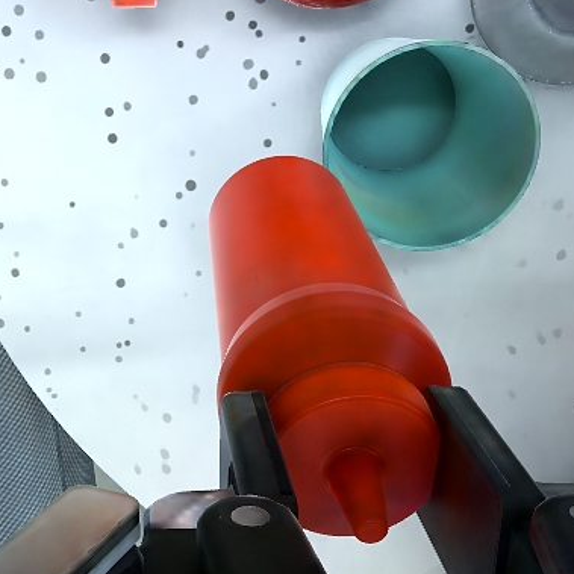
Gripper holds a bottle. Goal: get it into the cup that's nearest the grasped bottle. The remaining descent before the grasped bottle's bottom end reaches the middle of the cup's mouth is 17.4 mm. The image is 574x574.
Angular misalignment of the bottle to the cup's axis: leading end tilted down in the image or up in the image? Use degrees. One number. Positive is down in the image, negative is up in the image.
-10.1
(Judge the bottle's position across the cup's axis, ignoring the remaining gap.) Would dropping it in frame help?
No
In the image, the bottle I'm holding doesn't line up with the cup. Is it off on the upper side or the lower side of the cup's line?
lower
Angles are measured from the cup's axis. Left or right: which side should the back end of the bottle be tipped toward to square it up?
Left
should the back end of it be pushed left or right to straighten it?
left
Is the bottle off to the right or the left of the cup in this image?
The left
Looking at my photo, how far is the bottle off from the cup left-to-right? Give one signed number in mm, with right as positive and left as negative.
-34.3 mm
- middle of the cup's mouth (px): (430, 149)
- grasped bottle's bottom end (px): (278, 219)
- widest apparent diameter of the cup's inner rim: 214 px
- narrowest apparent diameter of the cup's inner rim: 193 px
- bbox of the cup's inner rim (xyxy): [327, 47, 534, 246]
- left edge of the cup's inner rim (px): (327, 147)
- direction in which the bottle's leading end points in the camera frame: [0.03, -0.52, 0.86]
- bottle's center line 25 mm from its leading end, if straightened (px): (284, 250)
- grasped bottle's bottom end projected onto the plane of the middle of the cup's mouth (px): (274, 201)
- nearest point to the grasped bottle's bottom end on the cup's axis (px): (444, 164)
